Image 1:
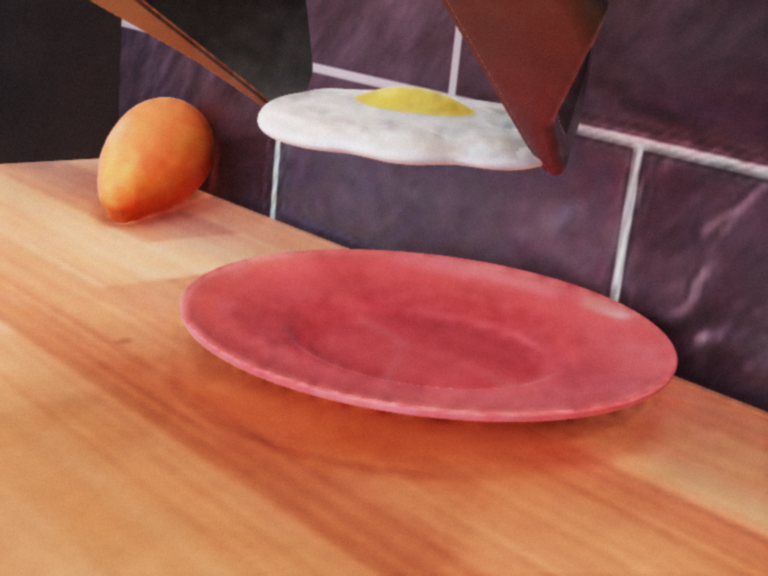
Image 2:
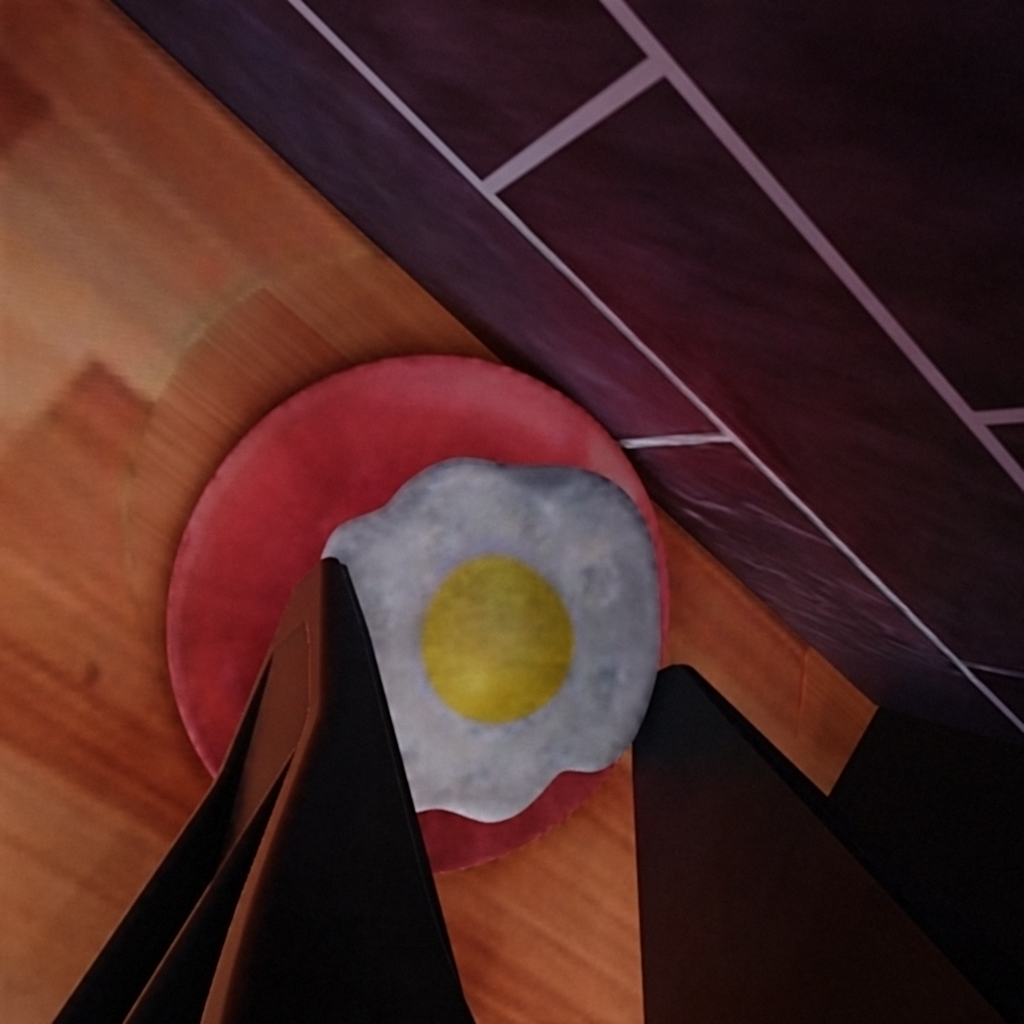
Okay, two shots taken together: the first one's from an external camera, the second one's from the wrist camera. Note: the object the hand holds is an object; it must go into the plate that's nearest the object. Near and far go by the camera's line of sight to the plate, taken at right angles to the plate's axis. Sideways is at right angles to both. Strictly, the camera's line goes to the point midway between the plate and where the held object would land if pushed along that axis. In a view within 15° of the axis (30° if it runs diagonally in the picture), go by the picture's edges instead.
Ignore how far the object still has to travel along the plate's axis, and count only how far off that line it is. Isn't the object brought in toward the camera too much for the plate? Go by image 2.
Yes
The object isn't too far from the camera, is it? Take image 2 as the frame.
No, it isn't.
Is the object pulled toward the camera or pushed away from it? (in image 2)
pulled
